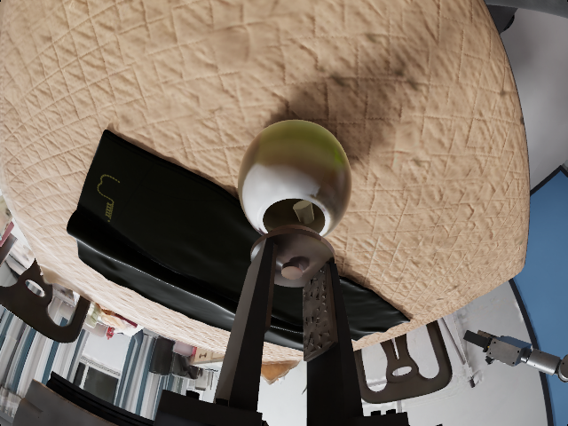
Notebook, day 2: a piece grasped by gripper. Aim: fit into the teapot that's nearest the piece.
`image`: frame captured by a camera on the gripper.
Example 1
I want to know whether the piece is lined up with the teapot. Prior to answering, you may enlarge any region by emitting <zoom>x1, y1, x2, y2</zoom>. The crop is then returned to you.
<zoom>240, 170, 390, 320</zoom>
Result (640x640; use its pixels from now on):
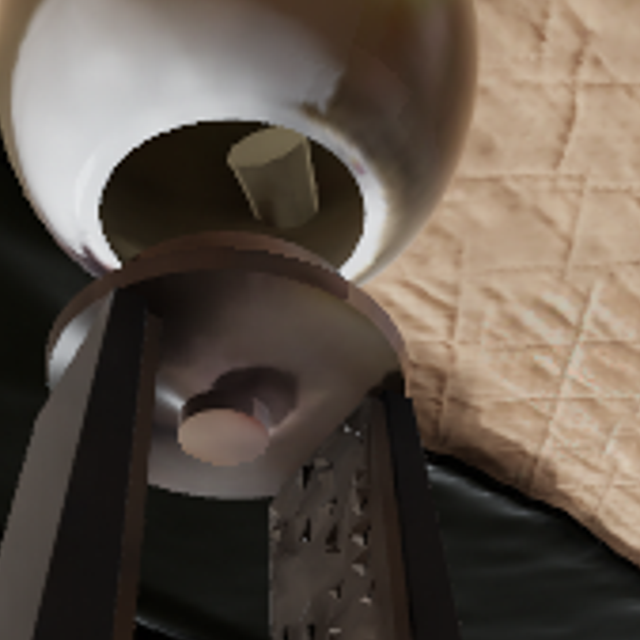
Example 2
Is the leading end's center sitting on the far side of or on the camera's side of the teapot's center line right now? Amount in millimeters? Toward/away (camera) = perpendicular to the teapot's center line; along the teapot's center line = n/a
camera's side, 2.7 mm
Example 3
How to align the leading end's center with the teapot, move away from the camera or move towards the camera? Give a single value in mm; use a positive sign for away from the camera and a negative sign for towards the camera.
2.7
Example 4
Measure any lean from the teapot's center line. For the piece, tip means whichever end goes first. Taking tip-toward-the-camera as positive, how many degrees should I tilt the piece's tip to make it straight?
5 degrees
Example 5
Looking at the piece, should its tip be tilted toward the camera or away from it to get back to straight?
toward
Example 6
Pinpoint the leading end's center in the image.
(230,332)
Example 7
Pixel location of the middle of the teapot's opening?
(231,221)
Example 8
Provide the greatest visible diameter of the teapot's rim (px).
266 px
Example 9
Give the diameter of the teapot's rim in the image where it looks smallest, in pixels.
187 px
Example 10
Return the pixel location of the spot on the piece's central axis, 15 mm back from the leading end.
(224,422)
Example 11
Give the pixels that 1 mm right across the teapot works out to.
6.8
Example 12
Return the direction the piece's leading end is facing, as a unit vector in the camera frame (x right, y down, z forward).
[0.07, -0.62, 0.78]
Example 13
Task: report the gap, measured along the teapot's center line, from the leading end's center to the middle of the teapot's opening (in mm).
22.8 mm
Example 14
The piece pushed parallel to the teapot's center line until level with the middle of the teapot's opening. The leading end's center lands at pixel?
(233,208)
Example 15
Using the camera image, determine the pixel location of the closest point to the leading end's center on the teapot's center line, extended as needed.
(228,344)
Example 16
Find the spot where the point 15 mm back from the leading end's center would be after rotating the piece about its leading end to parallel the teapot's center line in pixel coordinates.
(227,428)
